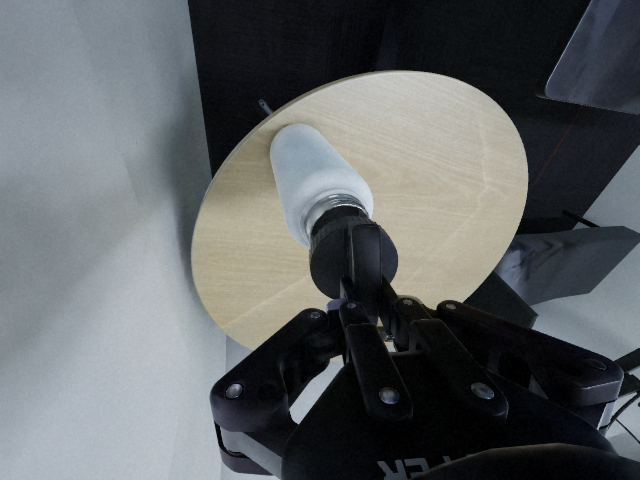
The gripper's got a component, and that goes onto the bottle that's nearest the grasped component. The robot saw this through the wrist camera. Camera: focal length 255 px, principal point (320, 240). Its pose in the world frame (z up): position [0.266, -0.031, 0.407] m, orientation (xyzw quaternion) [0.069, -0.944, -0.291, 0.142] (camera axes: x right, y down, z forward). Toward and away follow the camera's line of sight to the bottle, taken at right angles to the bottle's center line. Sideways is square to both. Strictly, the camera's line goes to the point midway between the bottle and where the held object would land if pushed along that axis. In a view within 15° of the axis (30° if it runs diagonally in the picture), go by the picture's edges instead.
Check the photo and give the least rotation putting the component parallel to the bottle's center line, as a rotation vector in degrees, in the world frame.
[-9, -12, 0]
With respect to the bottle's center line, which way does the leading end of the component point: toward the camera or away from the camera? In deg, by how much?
away, 14.6 deg
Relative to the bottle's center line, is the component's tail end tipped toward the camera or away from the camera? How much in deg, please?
toward, 14.6 deg
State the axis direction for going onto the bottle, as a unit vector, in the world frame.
[0.00, 0.00, -1.00]
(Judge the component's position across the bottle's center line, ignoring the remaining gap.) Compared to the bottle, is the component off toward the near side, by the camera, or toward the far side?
Toward the far side, 8.4 mm.
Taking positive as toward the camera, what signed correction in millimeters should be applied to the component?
+8.4 mm
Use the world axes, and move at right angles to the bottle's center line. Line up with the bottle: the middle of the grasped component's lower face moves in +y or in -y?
-y
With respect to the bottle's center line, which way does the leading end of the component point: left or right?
right
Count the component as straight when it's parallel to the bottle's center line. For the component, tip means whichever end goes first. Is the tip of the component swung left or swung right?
It's swung right.
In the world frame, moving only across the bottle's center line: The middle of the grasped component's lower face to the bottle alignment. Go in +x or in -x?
+x
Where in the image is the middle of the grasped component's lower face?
(350, 254)
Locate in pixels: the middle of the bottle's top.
(340, 233)
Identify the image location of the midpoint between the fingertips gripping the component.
(361, 288)
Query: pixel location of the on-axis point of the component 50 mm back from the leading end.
(362, 289)
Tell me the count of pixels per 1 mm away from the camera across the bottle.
0.9
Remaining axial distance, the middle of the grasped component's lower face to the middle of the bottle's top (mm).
20.4 mm
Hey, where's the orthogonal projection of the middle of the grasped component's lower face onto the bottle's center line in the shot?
(348, 246)
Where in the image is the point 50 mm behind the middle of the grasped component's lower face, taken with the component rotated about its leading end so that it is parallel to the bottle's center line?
(373, 299)
